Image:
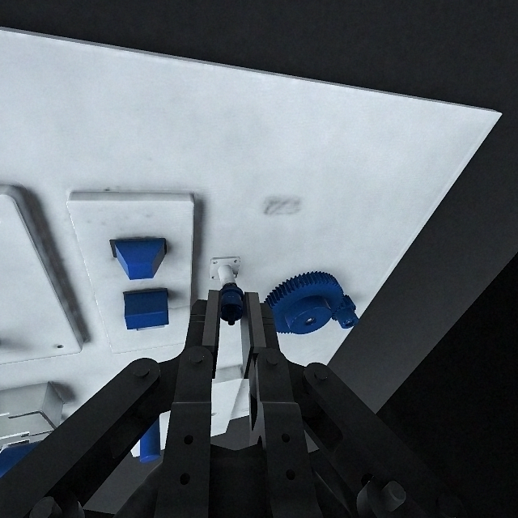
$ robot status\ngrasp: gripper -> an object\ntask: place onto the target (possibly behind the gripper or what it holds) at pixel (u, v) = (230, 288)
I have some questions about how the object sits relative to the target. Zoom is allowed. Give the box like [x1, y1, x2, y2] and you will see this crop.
[170, 250, 270, 350]
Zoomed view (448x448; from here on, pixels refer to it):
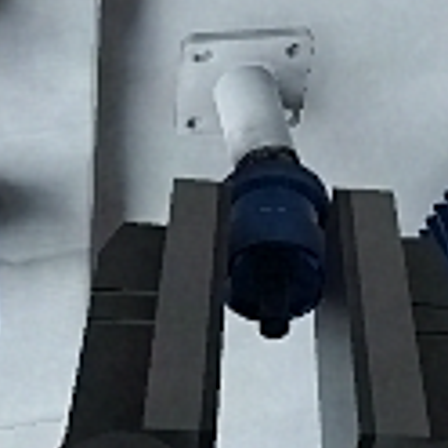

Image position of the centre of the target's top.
(267, 171)

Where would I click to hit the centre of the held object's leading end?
(271, 201)

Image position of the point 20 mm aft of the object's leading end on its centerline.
(274, 317)

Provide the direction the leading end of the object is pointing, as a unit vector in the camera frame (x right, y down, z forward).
[-0.10, -0.56, 0.83]

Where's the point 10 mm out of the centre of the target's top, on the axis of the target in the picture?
(285, 233)

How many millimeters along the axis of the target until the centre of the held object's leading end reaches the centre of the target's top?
2 mm

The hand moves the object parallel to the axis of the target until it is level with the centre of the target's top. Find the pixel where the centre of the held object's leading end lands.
(268, 188)

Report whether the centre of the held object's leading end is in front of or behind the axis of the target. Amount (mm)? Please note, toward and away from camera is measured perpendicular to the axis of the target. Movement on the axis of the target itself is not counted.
Behind, 3 mm

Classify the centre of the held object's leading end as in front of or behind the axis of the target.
Behind

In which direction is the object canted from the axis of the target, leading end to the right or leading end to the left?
Right

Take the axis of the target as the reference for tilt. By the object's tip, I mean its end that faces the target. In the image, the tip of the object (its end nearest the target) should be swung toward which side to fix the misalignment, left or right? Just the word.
left

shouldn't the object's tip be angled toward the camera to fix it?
yes

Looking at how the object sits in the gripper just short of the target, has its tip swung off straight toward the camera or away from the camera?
Its tip has swung 12° away from the camera.
